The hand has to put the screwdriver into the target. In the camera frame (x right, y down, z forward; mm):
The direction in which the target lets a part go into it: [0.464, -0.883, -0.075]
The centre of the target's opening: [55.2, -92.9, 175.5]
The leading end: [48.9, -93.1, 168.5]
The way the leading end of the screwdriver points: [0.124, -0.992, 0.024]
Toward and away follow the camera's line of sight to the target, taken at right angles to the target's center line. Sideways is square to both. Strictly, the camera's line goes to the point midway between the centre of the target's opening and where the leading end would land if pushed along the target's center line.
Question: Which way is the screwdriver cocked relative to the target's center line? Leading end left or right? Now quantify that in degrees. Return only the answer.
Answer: 21° left

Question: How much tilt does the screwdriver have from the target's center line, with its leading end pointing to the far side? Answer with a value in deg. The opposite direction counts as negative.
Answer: 5

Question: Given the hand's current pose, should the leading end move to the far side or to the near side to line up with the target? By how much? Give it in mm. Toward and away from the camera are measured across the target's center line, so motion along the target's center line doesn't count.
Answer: 7.3 mm to the far side

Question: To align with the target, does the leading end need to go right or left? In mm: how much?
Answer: 5.5 mm right
